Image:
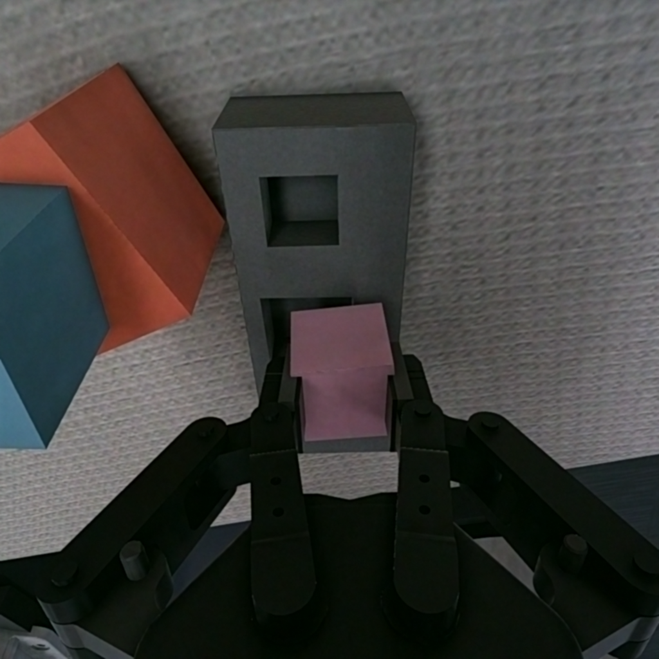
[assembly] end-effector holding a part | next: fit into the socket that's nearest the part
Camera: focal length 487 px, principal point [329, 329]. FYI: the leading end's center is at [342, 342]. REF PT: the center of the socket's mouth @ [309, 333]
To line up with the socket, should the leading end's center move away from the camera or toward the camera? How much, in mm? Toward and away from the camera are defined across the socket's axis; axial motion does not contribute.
away, 2.2 mm
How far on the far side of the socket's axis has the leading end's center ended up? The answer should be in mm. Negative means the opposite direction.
-2.2
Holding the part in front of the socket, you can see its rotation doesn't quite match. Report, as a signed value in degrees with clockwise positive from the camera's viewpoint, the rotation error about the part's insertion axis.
-6 degrees
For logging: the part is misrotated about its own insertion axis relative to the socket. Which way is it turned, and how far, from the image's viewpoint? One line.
counterclockwise 6 degrees
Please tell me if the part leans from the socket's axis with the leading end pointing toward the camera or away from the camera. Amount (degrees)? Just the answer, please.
away, 1°
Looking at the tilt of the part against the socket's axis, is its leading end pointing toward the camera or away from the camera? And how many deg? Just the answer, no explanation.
away, 1°
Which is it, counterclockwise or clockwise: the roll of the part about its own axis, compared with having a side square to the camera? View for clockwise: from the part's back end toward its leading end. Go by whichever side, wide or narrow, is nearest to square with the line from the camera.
counterclockwise
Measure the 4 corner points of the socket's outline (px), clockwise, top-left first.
[259, 298], [354, 295], [353, 365], [269, 367]
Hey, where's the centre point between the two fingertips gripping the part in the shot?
[343, 372]
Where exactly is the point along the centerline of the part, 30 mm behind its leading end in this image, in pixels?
[344, 396]
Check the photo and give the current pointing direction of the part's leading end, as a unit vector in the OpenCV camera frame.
[0.00, -0.62, 0.79]
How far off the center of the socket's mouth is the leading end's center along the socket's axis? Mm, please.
8.0 mm
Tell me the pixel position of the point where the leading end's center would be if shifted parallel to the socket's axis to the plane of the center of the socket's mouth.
[341, 329]
